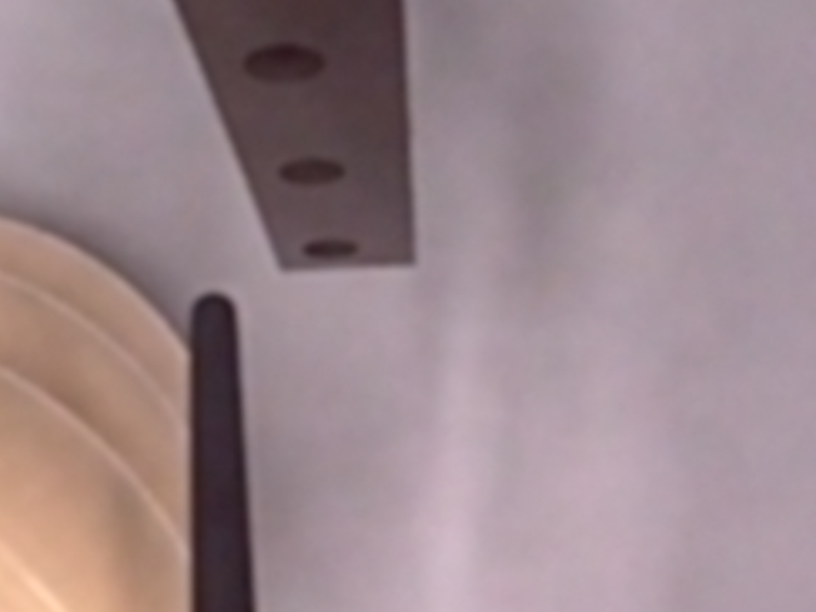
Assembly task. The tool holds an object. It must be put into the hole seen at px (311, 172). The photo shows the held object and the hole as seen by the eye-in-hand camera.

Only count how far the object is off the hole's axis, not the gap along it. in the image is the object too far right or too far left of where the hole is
too far left
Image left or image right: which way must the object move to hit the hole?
Image right
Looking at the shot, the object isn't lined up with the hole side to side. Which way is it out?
Left
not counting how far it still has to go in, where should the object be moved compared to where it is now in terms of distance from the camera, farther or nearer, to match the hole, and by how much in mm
farther, 2.8 mm
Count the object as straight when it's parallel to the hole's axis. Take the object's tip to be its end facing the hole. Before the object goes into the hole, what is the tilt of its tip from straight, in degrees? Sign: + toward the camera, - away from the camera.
-8.3°
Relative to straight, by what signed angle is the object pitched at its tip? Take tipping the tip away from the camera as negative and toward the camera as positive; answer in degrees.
-8.3°
